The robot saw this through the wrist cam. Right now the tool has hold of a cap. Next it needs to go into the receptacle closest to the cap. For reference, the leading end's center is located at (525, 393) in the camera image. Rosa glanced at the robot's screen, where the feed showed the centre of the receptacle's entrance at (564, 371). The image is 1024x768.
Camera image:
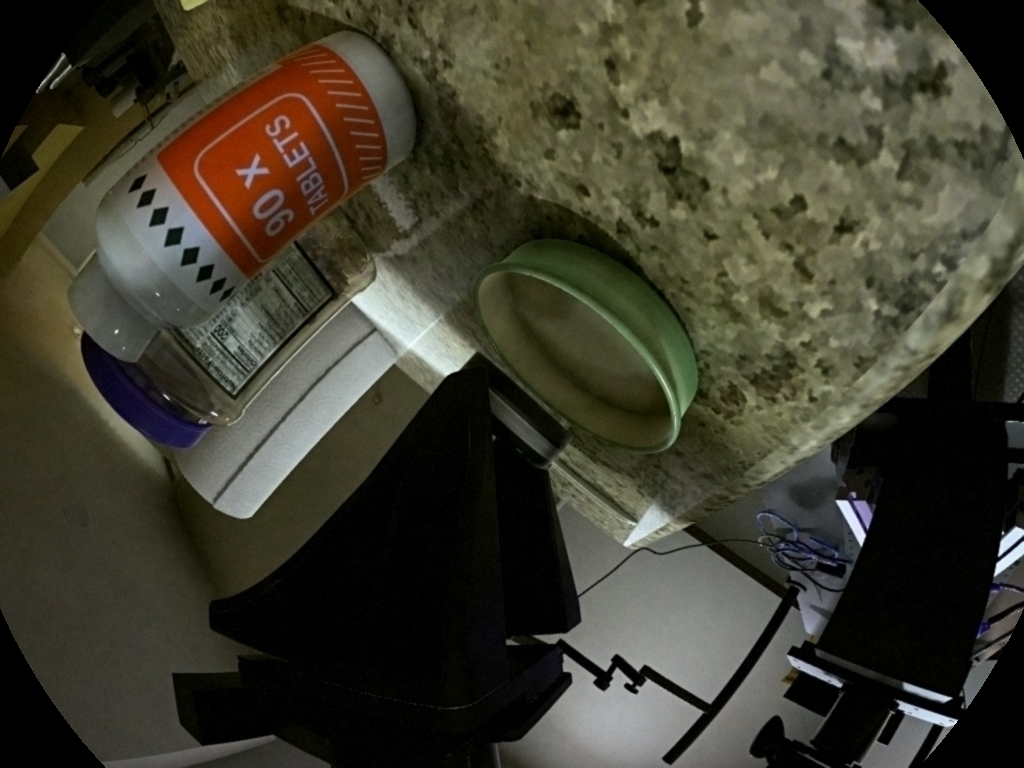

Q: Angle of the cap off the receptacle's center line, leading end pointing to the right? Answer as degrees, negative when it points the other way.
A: 0.4

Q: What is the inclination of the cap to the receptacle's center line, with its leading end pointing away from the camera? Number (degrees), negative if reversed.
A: -15.6

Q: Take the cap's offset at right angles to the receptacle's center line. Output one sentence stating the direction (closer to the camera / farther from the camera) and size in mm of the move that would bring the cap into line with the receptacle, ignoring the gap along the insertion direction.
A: Move it 12.6 mm closer to the camera.

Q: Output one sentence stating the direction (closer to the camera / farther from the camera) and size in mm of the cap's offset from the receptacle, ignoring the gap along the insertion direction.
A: The cap is 12.6 mm farther from the camera.

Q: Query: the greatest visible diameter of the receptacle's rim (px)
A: 243

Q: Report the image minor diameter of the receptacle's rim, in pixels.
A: 101

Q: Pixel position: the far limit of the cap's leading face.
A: (525, 395)

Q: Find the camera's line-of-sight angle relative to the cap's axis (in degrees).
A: 88.9

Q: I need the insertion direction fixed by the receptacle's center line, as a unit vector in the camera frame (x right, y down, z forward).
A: [0.65, -0.71, 0.28]

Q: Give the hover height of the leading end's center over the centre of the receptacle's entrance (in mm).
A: 8.9

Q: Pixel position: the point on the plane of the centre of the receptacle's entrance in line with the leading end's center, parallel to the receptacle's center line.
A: (543, 373)

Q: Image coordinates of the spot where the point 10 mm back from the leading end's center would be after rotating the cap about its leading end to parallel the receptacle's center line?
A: (504, 417)
